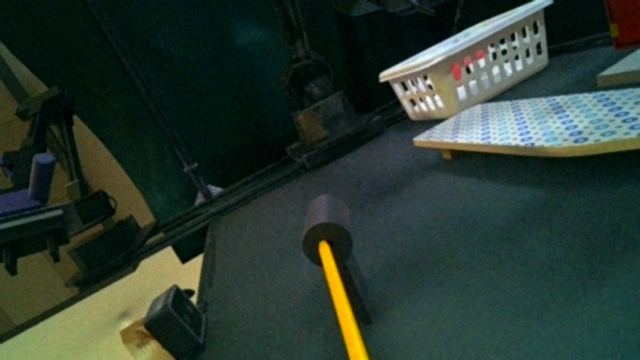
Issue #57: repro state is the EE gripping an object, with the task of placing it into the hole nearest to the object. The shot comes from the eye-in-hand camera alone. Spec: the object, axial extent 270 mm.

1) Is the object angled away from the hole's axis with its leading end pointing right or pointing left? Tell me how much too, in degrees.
left, 10 deg
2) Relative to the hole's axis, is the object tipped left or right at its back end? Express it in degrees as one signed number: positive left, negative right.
-10
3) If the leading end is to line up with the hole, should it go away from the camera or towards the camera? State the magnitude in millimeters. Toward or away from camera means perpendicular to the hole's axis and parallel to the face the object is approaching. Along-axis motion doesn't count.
away, 3 mm
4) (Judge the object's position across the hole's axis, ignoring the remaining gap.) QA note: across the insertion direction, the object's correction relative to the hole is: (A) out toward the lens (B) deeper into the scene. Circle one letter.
B
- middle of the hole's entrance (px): (327, 245)
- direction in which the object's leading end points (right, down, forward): [-0.14, -0.30, 0.94]
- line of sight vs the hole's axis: 27 deg
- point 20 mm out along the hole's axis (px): (326, 261)
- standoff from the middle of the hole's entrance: 1 mm
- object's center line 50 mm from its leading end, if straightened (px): (319, 289)
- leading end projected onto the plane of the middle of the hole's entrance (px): (322, 240)
